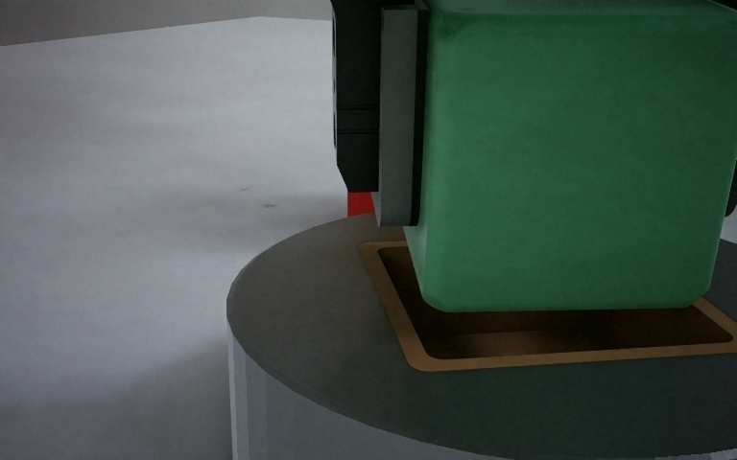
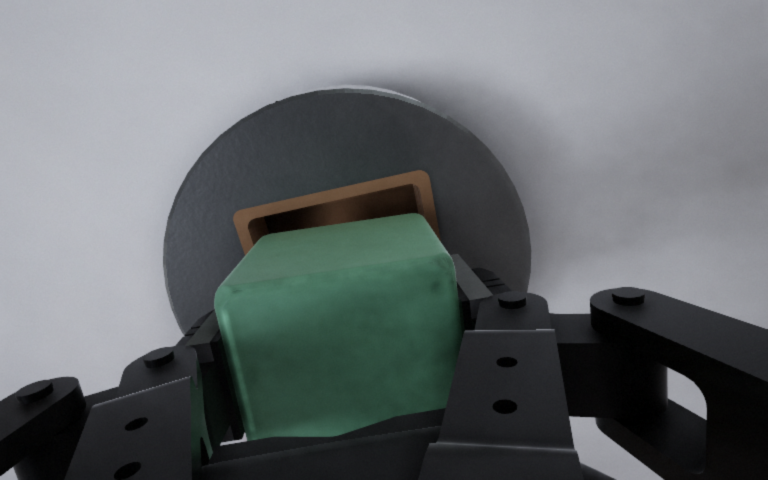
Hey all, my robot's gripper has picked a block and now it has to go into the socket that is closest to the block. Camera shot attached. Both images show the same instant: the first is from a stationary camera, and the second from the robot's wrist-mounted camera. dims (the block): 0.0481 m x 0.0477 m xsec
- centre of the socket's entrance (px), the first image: [534, 288]
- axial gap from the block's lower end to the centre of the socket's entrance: 0.62 cm
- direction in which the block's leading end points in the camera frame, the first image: [-0.02, 0.91, 0.41]
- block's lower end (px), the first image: [532, 251]
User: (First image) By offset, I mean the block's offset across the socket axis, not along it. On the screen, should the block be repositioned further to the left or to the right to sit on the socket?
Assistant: It should be repositioned further to the right.
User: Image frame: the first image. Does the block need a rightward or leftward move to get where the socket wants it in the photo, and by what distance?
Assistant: Rightward, 0.9 mm
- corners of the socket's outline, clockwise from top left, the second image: [245, 220], [418, 182], [446, 333], [294, 366]
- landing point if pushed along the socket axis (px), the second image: [353, 289]
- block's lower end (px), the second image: [353, 298]
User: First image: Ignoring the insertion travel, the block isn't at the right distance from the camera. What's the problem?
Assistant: It's too far from the camera.
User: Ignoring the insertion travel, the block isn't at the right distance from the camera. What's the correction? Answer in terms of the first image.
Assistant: Bring it closer to the camera.
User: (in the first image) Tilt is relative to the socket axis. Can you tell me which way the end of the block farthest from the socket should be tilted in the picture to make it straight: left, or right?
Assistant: Left
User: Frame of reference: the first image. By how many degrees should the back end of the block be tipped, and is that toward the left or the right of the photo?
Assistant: 2°, toward the left.
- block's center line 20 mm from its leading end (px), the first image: [543, 151]
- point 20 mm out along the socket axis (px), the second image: [352, 311]
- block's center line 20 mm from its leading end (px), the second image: [352, 327]
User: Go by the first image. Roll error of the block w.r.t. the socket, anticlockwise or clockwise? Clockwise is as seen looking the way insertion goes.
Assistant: clockwise
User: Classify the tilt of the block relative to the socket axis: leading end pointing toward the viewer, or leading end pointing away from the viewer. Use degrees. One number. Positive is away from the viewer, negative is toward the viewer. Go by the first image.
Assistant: 6
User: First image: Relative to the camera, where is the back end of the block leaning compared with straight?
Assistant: Toward the camera
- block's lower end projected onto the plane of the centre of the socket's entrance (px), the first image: [530, 282]
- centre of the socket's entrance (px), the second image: [352, 280]
